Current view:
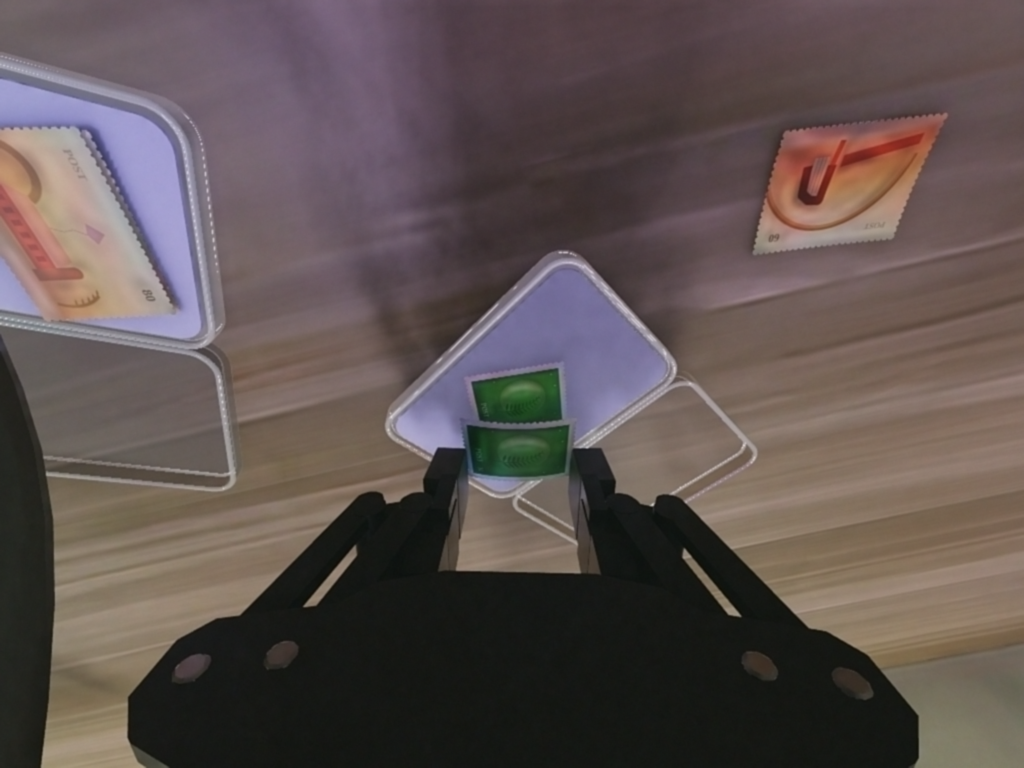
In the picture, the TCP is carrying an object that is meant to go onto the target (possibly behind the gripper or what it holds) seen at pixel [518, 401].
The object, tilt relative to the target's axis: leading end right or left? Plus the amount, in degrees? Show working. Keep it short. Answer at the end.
Leading end at (518, 447)
10 mm back along its center line: (518, 478)
If it were straight, that would be at (522, 475)
The difference has a component of 4.5 px left
At about 3.9 px/mm, that's 4.5 / 3.9 = 1.2 mm
Its back end leans asin(1.2 / 10) = 7° that way, so its leading end points right
=> 7° right
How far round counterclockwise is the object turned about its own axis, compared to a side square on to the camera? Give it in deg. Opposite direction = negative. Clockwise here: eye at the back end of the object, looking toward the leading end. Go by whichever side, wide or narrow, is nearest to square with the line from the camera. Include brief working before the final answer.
Across its leading end, its midline runs from (464, 448) to (573, 447)
Square to the camera, that would run from (464, 447) to (573, 448)
So it's rolled about 1° counterclockwise
=> 1
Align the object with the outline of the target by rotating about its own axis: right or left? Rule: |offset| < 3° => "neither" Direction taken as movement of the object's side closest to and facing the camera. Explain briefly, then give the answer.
Across its leading end, its midline runs from (464, 448) to (573, 447)
Matched to the target, that would run from (464, 451) to (573, 444)
So it's rolled about 5° right
=> left
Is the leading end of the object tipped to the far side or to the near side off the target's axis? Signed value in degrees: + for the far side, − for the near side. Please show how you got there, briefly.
Leading end at (518, 447)
10 mm back along its center line: (518, 478)
If it were straight, that would be at (522, 475)
The difference has a component of 2.4 px to the far side
At about 2.62 px/mm, that's 2.4 / 2.62 = 0.9 mm
Its back end leans asin(0.9 / 10) = 5° that way, so its leading end points to the near side
=> -5
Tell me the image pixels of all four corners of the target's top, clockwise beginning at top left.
(463, 376), (564, 361), (568, 423), (477, 437)
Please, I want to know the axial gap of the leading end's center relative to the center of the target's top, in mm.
20.3
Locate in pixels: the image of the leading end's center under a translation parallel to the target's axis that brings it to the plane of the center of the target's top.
(511, 401)
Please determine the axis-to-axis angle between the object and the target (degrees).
9
